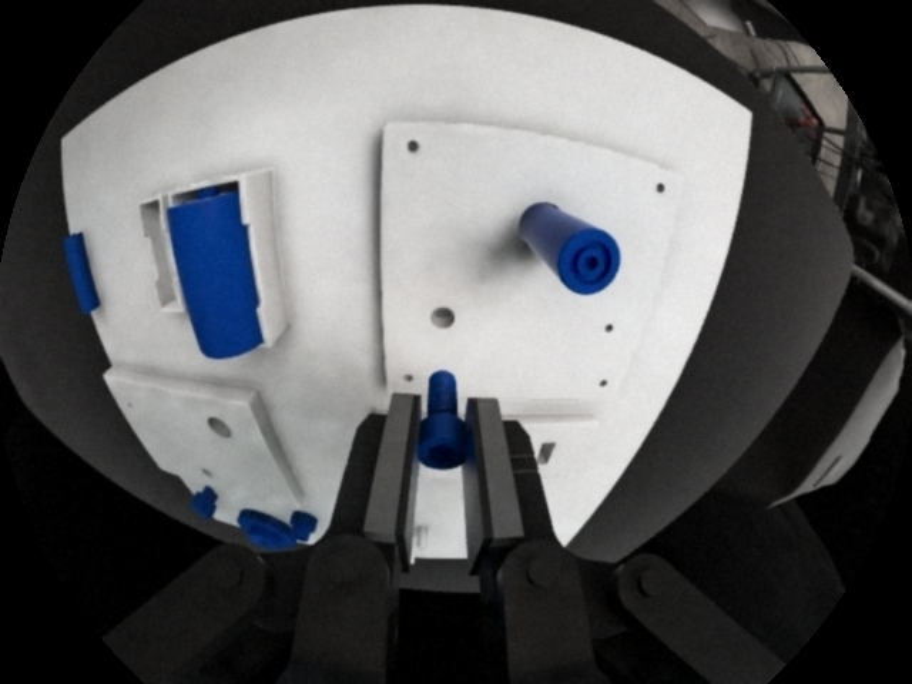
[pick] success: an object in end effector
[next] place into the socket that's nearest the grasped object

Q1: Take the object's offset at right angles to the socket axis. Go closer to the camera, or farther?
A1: Closer.
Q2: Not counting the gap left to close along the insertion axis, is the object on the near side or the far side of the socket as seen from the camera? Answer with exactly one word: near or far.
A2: far
